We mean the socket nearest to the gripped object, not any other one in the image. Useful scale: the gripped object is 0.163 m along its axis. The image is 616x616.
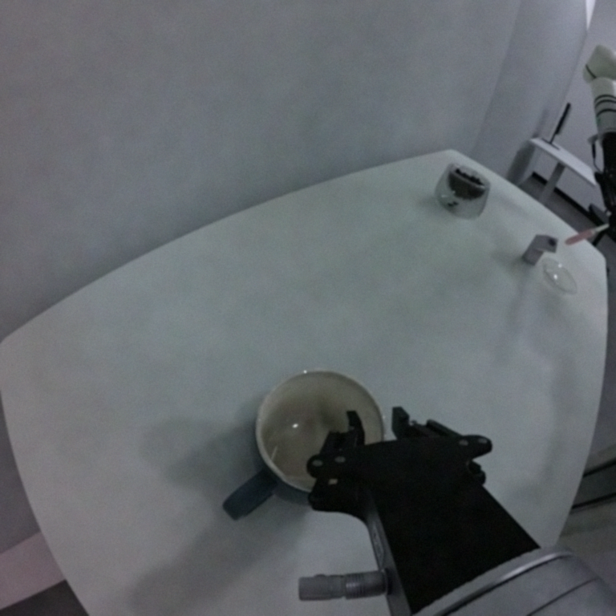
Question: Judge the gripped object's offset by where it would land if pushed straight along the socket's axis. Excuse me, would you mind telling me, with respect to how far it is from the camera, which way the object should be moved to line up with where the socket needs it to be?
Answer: Nearer the camera
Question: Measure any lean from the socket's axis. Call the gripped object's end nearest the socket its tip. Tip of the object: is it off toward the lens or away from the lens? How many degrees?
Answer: Toward the lens, 12.1°
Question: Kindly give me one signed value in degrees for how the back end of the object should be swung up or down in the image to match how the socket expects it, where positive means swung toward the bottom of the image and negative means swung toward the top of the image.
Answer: +18.4°
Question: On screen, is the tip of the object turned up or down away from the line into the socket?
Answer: down
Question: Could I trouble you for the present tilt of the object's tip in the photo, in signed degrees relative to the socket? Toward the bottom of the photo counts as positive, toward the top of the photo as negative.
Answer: +18.4°
